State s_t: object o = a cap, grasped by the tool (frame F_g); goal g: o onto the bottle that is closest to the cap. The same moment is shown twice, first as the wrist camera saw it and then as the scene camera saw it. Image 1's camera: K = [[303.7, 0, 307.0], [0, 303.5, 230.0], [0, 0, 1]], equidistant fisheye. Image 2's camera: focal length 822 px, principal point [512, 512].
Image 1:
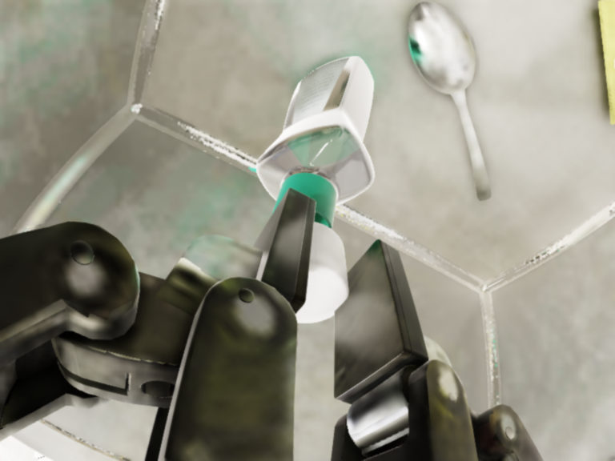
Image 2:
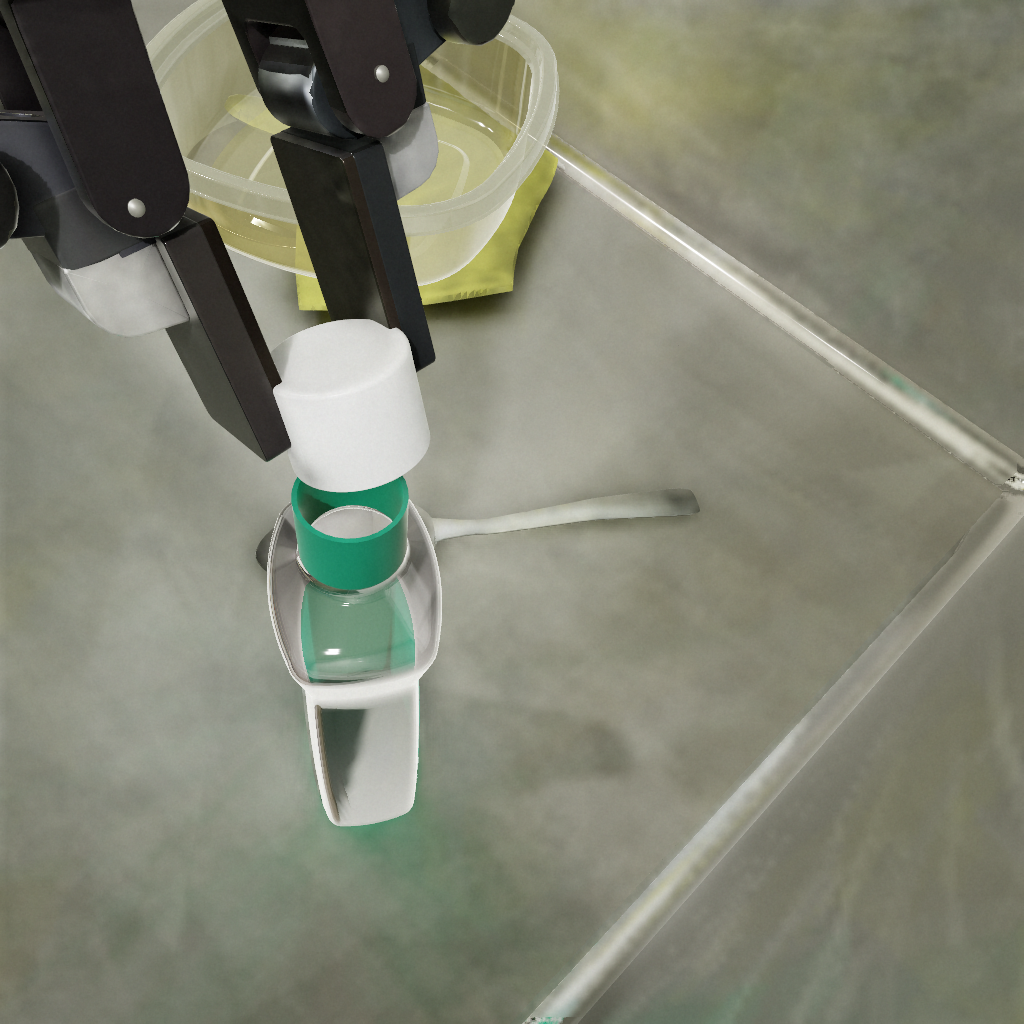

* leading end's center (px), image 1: [305, 253]
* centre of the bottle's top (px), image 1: [300, 227]
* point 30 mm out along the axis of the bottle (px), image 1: [280, 311]
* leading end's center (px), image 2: [361, 448]
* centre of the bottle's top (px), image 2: [350, 494]
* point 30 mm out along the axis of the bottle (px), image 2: [344, 370]
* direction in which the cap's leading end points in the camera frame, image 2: [0.11, 0.75, 0.65]
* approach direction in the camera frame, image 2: [-0.13, 0.58, 0.80]
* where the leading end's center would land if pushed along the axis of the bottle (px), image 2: [362, 482]
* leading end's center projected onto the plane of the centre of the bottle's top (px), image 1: [310, 230]
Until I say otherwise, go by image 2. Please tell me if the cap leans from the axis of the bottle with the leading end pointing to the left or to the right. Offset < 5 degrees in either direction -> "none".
right
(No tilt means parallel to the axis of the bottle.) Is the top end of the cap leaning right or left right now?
Left
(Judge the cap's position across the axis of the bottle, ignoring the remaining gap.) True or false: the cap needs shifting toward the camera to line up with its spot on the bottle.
True
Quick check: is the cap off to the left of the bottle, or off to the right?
It's off to the right.
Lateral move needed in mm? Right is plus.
-2 mm
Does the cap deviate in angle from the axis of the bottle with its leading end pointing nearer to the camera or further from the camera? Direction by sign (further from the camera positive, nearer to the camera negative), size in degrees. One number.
-15
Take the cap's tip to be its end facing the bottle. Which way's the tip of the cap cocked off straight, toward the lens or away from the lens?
Toward
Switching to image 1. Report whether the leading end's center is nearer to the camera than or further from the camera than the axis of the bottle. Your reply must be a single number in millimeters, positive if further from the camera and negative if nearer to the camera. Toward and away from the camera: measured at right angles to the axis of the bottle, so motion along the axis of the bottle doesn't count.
0
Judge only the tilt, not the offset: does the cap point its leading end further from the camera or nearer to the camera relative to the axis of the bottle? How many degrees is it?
18 degrees further
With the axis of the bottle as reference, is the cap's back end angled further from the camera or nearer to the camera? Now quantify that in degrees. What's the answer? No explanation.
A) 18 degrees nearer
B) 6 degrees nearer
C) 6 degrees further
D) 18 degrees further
A
